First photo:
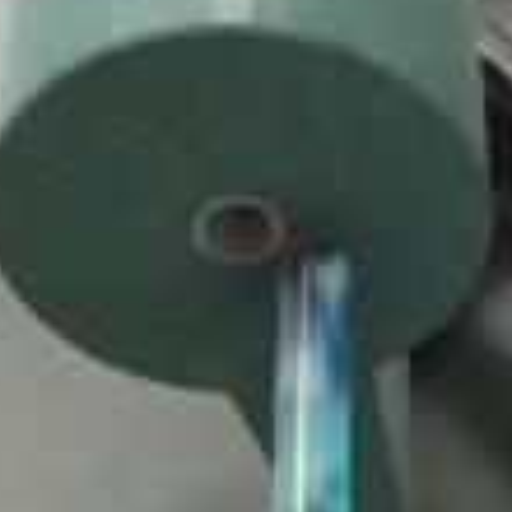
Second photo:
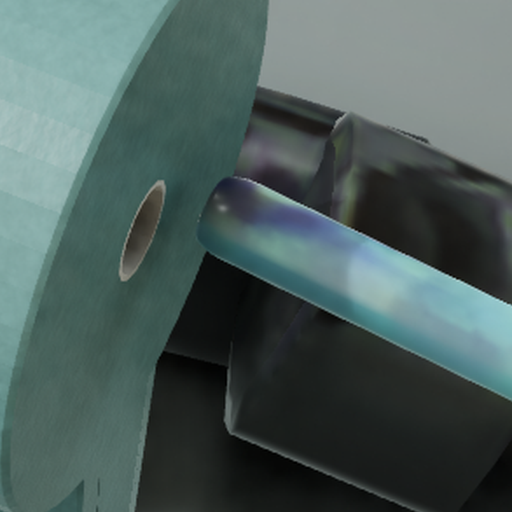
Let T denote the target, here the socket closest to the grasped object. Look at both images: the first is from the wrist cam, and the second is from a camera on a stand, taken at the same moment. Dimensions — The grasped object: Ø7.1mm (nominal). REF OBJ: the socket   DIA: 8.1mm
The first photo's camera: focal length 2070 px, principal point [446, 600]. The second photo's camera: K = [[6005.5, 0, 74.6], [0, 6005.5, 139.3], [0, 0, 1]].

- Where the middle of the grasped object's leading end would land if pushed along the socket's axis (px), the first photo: [315, 238]

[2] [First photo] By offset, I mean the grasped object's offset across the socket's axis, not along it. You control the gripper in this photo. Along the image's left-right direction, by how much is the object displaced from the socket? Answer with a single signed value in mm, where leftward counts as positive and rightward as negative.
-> -7.9 mm

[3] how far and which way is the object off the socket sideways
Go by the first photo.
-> 7.9 mm right

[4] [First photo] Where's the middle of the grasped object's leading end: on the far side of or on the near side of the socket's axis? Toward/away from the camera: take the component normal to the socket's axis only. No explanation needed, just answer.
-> Far side

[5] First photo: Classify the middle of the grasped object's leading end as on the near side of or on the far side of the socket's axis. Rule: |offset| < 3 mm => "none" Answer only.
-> none
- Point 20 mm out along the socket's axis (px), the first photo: [234, 377]
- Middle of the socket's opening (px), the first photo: [238, 230]
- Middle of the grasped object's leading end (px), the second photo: [209, 206]
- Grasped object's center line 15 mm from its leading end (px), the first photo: [313, 377]
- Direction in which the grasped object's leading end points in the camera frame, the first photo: [-0.02, -0.86, 0.51]
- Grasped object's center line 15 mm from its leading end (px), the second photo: [366, 283]
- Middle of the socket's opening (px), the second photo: [142, 230]
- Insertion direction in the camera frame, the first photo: [-0.04, -0.82, 0.58]
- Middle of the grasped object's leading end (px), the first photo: [315, 259]

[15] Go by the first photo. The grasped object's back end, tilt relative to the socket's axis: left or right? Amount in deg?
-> 0.8° left

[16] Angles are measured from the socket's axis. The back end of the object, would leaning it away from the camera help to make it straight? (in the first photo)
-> No
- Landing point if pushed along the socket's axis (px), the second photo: [176, 194]
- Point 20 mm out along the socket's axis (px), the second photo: [360, 316]
